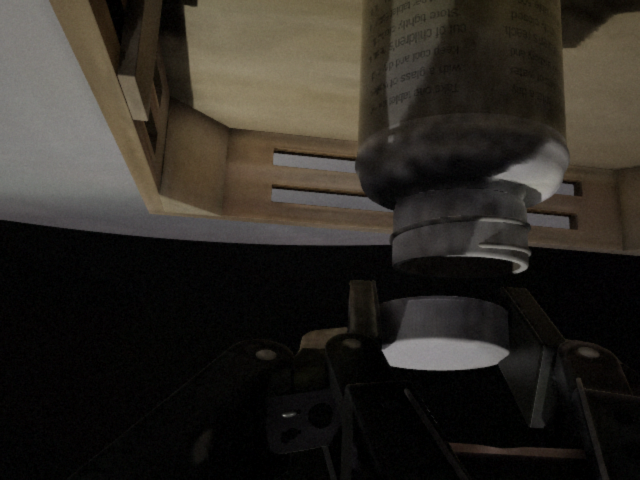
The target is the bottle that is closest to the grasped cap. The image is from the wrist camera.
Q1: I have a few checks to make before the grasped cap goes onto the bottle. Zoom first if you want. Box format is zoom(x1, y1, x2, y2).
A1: zoom(300, 180, 600, 480)
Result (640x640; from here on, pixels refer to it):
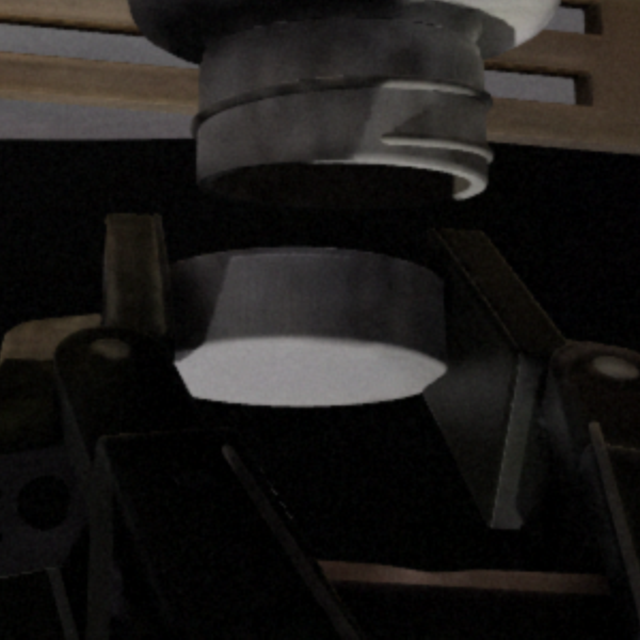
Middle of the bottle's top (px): (338, 187)
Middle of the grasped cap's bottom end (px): (289, 292)
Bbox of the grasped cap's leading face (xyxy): [140, 246, 446, 330]
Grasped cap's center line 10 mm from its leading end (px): (291, 366)
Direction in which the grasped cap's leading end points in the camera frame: [0.05, -0.92, 0.39]
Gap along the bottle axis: 11.6 mm
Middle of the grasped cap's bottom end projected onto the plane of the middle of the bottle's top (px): (289, 206)
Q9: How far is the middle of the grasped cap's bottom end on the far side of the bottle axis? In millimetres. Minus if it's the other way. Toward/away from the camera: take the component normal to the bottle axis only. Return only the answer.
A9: 15.1
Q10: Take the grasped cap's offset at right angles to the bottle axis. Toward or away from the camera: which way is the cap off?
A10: Away from the camera
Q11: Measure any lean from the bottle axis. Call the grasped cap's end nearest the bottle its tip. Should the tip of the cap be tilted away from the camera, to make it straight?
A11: No
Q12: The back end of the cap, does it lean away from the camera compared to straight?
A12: No
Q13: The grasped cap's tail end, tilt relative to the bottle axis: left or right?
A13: Right
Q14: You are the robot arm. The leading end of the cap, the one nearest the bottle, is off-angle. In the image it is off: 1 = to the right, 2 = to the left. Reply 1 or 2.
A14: 2
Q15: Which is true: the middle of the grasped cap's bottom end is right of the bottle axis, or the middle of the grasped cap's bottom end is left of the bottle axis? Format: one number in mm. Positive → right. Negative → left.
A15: -6.2
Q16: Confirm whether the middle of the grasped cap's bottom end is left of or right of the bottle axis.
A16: Left
